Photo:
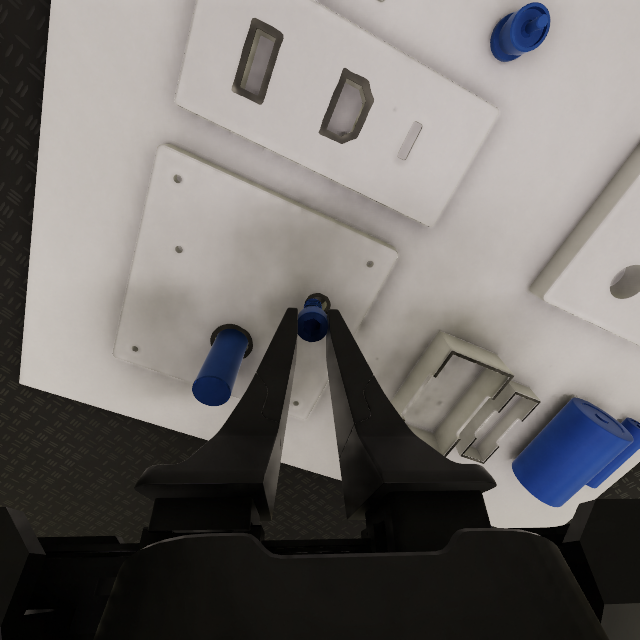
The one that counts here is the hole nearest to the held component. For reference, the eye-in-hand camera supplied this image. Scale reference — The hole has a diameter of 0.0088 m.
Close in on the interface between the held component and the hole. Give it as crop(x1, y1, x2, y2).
crop(260, 260, 360, 360)
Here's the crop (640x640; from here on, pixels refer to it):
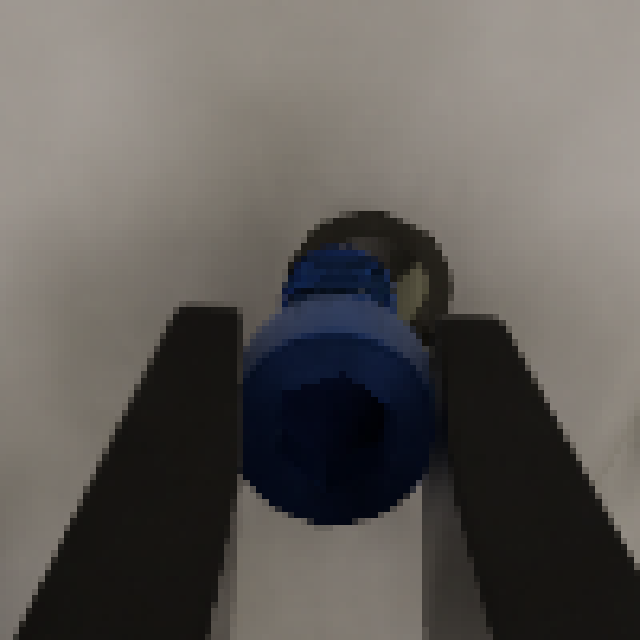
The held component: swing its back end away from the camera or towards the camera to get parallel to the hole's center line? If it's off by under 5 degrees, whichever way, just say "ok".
Away
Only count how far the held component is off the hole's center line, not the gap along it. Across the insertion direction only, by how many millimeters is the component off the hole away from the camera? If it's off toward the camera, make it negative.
-3 mm
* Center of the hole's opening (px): (369, 289)
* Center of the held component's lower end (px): (338, 297)
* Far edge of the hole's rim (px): (369, 341)
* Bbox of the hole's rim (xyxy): [311, 236, 426, 340]
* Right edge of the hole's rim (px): (427, 289)
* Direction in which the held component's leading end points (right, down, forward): [-0.01, -0.33, 0.94]
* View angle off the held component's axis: 17 degrees
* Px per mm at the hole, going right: 13.0
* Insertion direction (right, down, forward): [-0.01, -0.45, 0.89]
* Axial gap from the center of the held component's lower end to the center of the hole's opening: 8 mm
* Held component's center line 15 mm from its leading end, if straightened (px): (337, 390)
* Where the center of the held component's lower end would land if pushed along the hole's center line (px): (338, 255)
